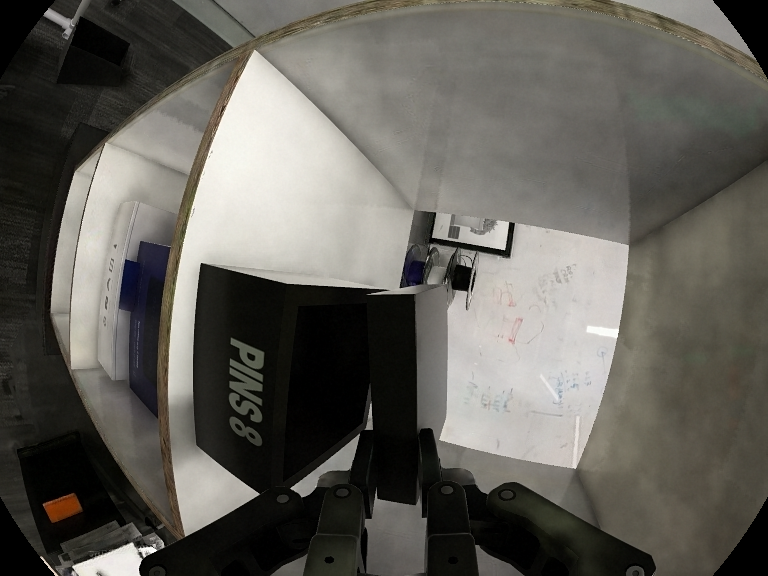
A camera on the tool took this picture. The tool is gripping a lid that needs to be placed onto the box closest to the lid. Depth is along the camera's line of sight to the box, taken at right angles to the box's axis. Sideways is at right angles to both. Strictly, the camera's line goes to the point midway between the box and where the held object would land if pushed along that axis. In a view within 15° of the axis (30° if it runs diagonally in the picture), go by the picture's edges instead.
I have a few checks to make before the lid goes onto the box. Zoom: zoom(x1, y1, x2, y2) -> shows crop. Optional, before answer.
zoom(180, 156, 600, 576)
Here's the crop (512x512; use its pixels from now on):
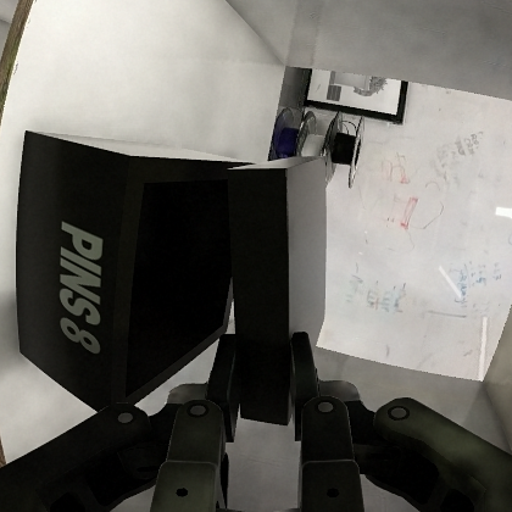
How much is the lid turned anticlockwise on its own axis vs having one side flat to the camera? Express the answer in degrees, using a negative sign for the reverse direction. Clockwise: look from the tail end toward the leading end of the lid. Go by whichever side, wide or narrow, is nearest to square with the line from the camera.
20
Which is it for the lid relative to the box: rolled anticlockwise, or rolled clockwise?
anticlockwise
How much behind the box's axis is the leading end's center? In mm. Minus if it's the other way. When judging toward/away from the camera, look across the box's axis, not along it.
24.8
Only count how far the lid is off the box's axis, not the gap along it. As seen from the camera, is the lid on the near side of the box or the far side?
far
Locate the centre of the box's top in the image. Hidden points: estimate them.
(194, 276)
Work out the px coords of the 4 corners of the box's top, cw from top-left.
(130, 154), (257, 162), (226, 332), (111, 423)
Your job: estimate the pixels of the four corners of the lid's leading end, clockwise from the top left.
(227, 169), (293, 156), (295, 316), (240, 418)
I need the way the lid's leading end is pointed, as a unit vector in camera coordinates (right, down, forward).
[-0.94, 0.02, 0.33]
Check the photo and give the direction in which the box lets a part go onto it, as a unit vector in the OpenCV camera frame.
[-0.91, -0.18, 0.38]
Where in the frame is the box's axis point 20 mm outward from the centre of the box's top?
(236, 291)
